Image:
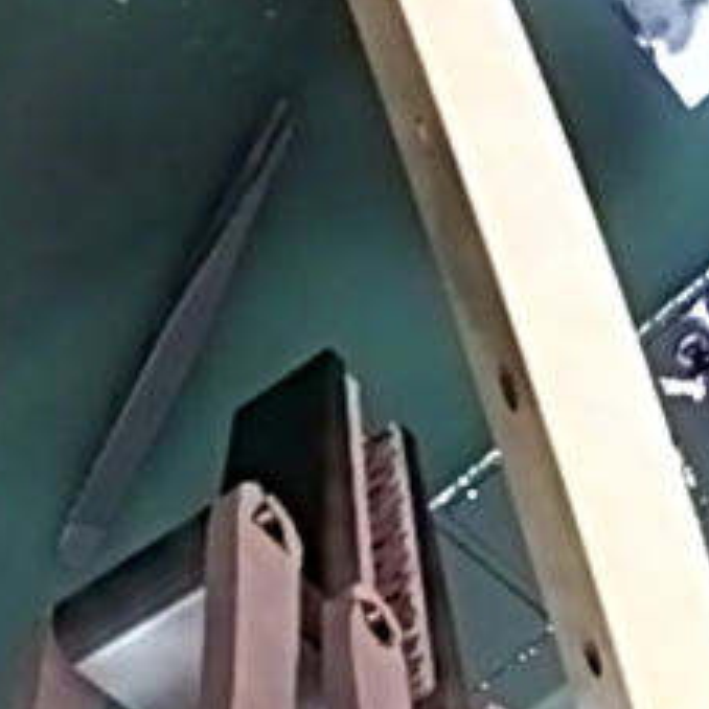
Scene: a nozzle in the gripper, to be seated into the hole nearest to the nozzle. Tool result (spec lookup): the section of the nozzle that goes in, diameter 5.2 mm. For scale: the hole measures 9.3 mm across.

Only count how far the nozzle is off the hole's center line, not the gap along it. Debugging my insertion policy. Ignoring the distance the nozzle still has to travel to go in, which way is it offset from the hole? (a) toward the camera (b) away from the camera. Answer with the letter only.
b
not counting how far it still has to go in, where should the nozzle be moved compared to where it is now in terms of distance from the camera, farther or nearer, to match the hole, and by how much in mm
nearer, 6.8 mm
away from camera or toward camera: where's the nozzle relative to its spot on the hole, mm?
away from camera, 6.8 mm
